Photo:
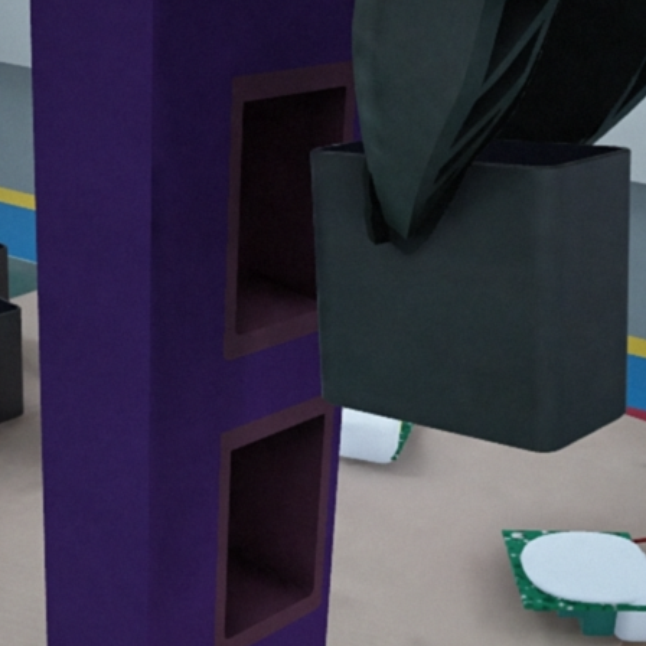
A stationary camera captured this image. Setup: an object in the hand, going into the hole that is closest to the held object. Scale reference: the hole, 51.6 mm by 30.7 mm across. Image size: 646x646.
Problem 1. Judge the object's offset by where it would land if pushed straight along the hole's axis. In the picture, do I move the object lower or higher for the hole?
Move it higher in the picture.

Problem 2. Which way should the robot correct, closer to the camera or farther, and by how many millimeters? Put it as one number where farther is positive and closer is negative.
+9.3 mm

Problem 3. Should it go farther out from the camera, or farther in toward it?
Farther out from the camera, 9.3 mm.

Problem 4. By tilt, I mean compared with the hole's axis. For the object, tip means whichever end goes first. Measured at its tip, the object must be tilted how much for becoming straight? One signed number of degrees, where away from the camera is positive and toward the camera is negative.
-2°

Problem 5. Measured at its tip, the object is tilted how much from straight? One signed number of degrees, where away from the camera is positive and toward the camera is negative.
+2°

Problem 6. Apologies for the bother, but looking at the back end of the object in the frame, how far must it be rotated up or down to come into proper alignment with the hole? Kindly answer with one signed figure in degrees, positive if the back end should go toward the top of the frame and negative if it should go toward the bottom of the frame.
-9°

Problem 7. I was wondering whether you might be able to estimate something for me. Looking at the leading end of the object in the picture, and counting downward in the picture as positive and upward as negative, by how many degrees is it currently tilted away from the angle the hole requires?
+9°
